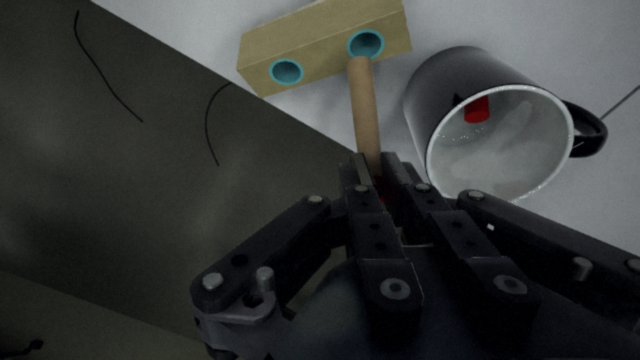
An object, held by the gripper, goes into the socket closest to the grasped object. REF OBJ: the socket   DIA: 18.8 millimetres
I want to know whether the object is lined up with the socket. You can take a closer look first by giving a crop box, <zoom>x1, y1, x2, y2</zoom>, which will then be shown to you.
<zoom>280, 20, 420, 160</zoom>
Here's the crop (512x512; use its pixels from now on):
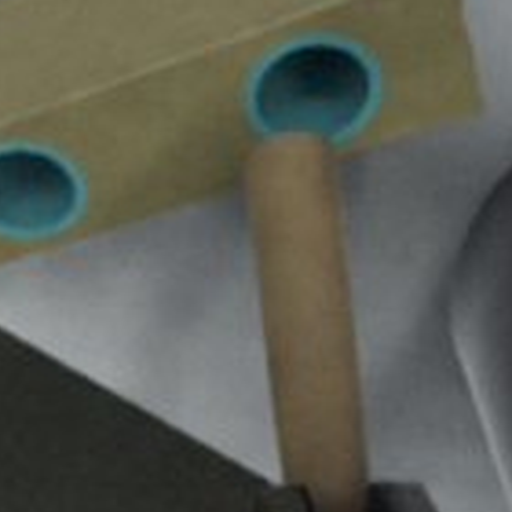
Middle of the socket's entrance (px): (312,94)
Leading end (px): (290,164)
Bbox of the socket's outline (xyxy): [256, 45, 369, 139]
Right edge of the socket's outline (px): (369,85)
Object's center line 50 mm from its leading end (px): (321,437)
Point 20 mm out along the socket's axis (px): (321,180)
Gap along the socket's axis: 16 mm
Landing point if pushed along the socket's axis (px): (284,98)
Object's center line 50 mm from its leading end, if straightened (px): (312,417)
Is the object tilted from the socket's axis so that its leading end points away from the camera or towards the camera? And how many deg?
Towards, 6°
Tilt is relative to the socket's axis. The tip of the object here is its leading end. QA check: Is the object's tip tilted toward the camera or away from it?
The tip is tilted 6° toward the camera.
